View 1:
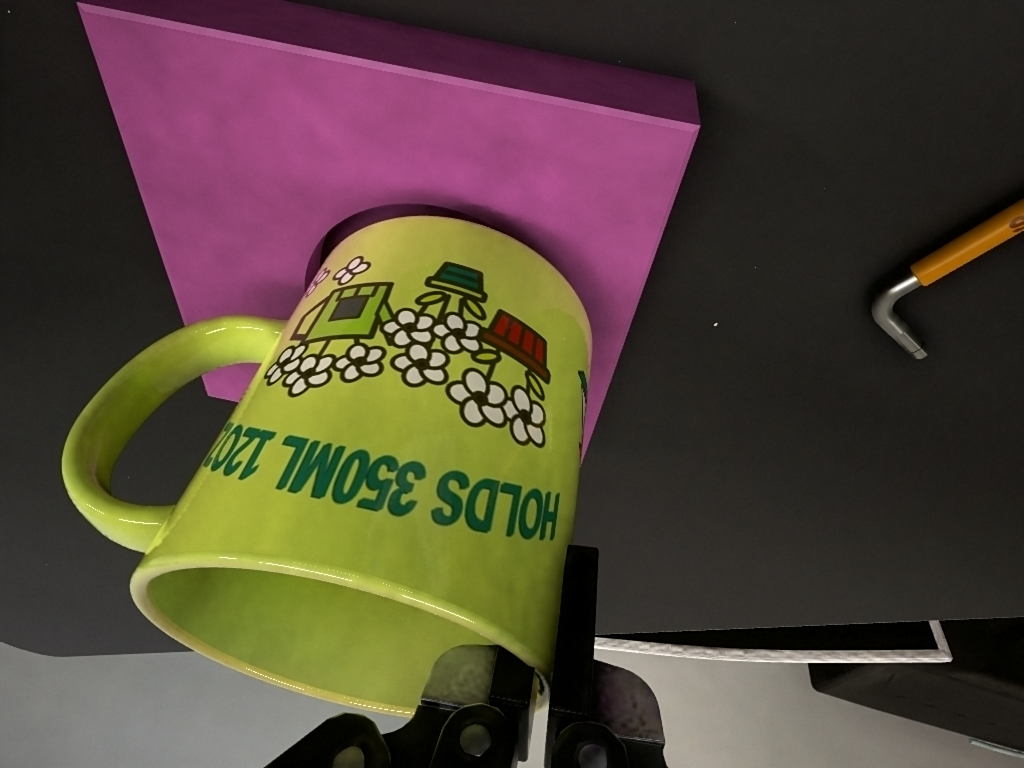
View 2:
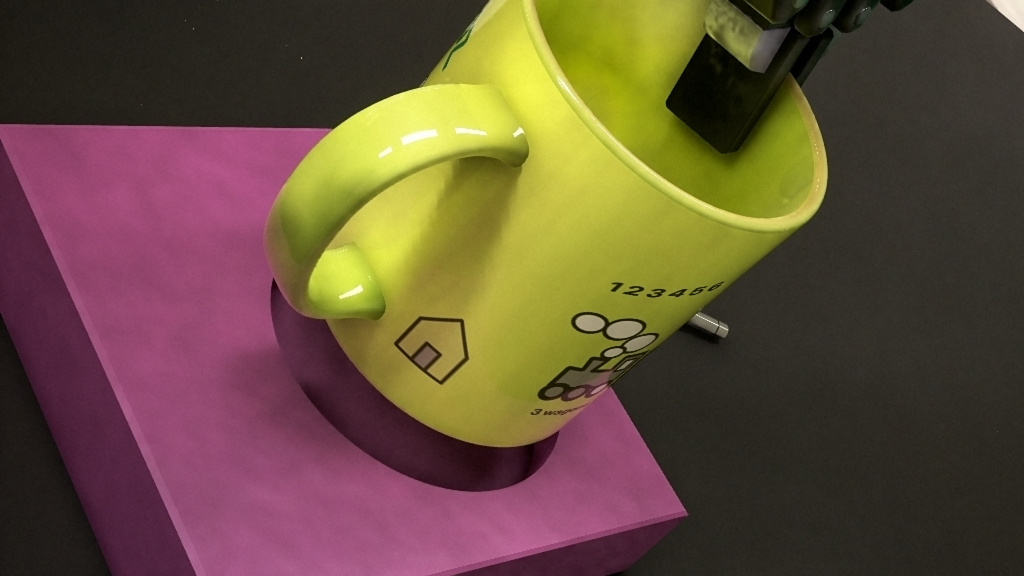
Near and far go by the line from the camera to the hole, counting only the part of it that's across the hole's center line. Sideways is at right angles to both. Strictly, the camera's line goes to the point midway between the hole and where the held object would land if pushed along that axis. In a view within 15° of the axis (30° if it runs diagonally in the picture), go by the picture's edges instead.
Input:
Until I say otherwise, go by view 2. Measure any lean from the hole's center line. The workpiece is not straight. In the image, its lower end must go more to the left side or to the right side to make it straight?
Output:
right
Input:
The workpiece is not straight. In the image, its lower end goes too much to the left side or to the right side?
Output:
left
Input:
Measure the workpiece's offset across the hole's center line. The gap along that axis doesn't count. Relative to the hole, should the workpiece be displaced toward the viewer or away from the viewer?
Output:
Toward the viewer
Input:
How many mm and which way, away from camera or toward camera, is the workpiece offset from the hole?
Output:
10.0 mm away from the camera.
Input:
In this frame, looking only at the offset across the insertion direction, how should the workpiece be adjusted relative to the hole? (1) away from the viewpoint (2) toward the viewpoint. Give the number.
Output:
2
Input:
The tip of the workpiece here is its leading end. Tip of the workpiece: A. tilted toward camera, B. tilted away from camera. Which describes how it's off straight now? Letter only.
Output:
B
